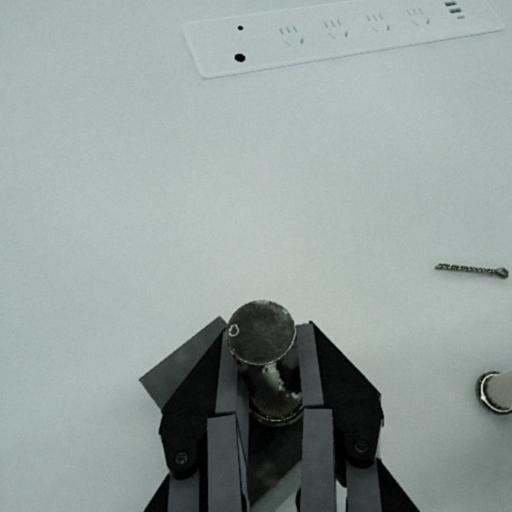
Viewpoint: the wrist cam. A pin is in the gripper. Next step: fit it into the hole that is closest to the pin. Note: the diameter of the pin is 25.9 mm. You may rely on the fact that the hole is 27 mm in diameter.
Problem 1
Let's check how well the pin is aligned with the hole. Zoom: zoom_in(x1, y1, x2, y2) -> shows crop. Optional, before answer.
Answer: zoom_in(140, 230, 410, 500)
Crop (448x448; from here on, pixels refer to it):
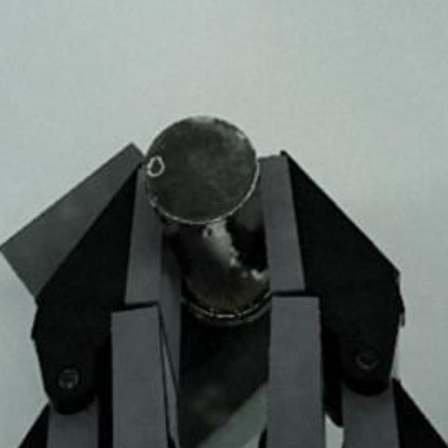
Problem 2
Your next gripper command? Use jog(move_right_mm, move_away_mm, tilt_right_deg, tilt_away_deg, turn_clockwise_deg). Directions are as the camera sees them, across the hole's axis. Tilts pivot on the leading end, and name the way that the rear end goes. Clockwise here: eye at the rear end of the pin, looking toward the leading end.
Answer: jog(-15.5, -3.4, 1, 4, 0)
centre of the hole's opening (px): x=173, y=315
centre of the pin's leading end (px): x=228, y=271
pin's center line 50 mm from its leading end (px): x=208, y=198
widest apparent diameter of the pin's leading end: 110 px
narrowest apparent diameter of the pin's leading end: 108 px
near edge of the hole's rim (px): x=191, y=371
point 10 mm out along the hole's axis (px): x=167, y=302
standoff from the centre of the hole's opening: 5.1 mm
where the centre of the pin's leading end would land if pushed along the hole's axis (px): x=229, y=279
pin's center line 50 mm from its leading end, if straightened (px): x=205, y=179
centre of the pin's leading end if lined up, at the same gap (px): x=170, y=308
